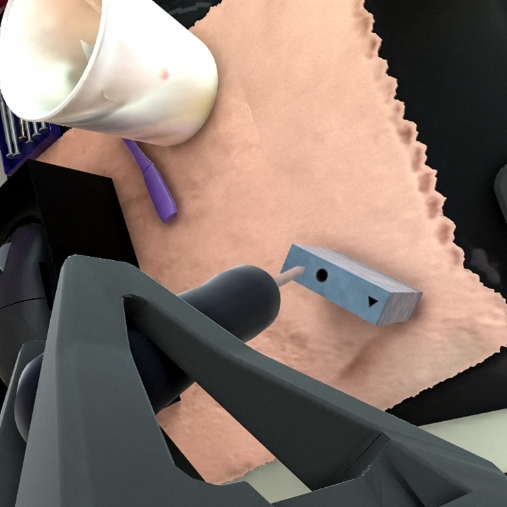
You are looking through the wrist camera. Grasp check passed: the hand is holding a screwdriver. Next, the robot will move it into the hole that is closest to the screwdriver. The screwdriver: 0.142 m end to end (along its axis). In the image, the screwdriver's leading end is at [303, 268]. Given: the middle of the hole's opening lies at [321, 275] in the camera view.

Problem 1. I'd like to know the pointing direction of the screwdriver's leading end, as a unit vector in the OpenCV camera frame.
[0.38, -0.14, 0.92]

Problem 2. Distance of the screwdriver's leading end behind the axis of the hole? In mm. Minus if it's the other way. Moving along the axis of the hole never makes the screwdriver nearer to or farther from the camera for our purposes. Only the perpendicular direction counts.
1.8

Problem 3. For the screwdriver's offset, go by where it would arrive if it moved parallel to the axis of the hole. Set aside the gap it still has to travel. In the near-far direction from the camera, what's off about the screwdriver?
It's too far from the camera.

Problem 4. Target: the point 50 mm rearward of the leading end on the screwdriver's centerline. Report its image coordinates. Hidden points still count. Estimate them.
[259, 293]

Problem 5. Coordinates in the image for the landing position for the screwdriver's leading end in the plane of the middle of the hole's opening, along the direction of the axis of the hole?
[318, 269]

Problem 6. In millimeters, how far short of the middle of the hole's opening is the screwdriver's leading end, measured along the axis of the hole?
13.5 mm

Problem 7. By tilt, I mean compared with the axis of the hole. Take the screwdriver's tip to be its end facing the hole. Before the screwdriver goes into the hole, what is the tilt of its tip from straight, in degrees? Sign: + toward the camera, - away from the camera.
-13°

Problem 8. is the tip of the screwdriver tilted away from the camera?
yes
